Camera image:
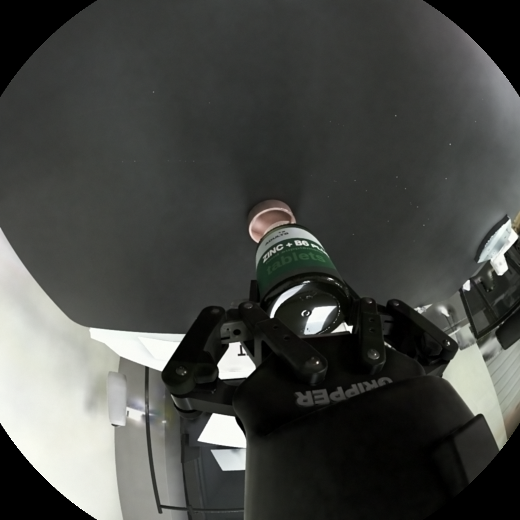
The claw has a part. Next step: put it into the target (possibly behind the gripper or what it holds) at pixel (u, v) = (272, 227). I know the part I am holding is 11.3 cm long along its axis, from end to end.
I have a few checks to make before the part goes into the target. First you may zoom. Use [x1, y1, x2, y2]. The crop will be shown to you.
[150, 170, 340, 360]
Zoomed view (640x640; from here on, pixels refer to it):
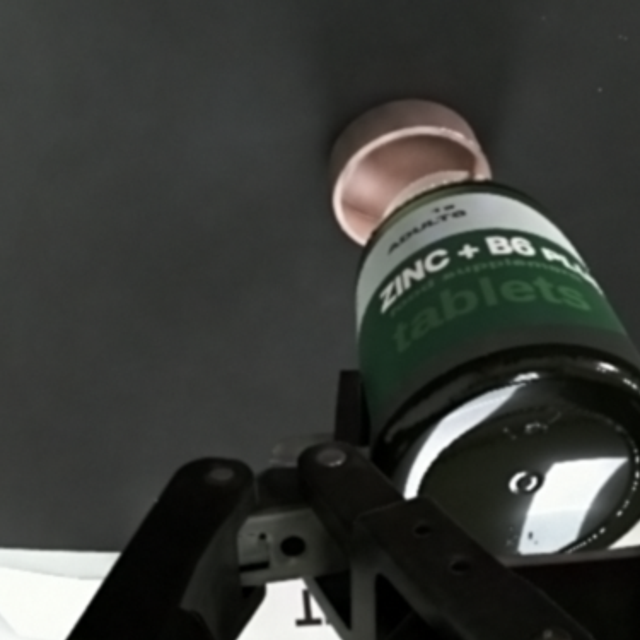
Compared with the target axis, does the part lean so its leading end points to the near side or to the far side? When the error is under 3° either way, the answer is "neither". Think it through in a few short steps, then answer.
Leading end at (451, 239)
50 mm back along its center line: (477, 321)
If it were straight, that would be at (488, 359)
The difference has a component of 32.8 px to the near side
At about 2.24 px/mm, that's 32.8 / 2.24 = 14.6 mm
Its rear end leans asin(14.6 / 50) = 17° that way, so its leading end points to the far side
Answer: Far side
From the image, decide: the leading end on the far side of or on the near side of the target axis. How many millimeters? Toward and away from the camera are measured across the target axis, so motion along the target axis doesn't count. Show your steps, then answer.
Leading end at (451, 239), target at (413, 194)
Gap along the axis ≈ 15.0 mm
Pushed straight in, it lands at (441, 210)
Its miss has a component of 23.2 px to the far side
Scale that way ≈ 2.26 px/mm
Offset = 23.2 / 2.26 = 10.3 mm
Answer: 10.3 mm to the far side
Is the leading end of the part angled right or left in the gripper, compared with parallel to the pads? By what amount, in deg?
1° left
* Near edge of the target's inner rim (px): (394, 136)
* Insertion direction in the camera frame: [-0.13, -0.72, 0.68]
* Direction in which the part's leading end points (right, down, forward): [-0.04, -0.51, 0.86]
